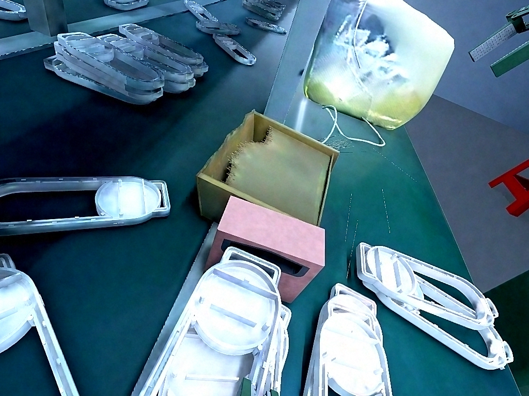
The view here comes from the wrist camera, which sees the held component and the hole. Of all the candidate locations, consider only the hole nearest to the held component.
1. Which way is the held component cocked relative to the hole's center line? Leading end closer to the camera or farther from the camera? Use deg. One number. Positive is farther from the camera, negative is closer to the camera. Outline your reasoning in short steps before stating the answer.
Leading end at (253, 259)
50 mm back along its center line: (232, 315)
If it were straight, that would be at (239, 318)
The difference has a component of 0.6 px closer to the camera
At about 0.62 px/mm, that's 0.6 / 0.62 = 1.0 mm
Its back end leans asin(1.0 / 50) = 1° that way, so its leading end points farther from the camera
Answer: 1
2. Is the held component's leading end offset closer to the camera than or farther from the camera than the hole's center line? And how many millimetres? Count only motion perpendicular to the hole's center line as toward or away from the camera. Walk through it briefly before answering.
Leading end at (253, 259), hole at (265, 258)
Gap along the axis ≈ 5.7 mm
Pushed straight in, it lands at (255, 253)
Its miss has a component of 1.9 px closer to the camera
Scale that way ≈ 0.7 px/mm
Offset = 1.9 / 0.7 = 2.7 mm
Answer: closer, 2.7 mm
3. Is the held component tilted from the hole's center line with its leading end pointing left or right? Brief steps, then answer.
Leading end at (253, 259)
50 mm back along its center line: (232, 315)
If it were straight, that would be at (239, 318)
The difference has a component of 7.1 px left
At about 1.44 px/mm, that's 7.1 / 1.44 = 4.9 mm
Its back end leans asin(4.9 / 50) = 6° that way, so its leading end points right
Answer: right
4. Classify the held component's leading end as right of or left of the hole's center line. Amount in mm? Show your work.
Leading end at (253, 259), hole at (265, 258)
Gap along the axis ≈ 5.7 mm
Pushed straight in, it lands at (255, 253)
Its miss has a component of 10.7 px left
Scale that way ≈ 1.17 px/mm
Offset = 10.7 / 1.17 = 9.1 mm
Answer: left, 9.1 mm
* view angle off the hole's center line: 55°
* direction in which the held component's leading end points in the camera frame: [0.26, -0.61, 0.75]
